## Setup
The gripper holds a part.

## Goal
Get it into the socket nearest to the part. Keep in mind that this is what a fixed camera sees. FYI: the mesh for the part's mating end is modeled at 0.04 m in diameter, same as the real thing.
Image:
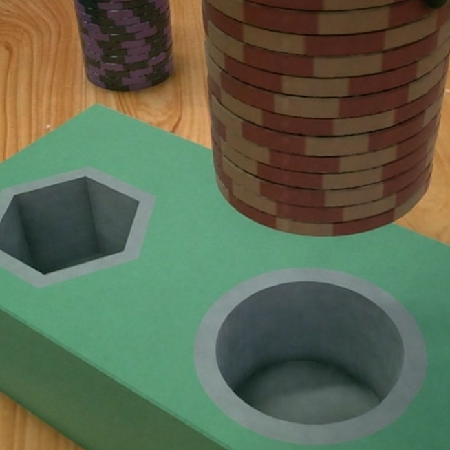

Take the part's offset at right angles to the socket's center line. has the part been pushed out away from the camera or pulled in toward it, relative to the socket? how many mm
pushed out away from the camera, 6 mm
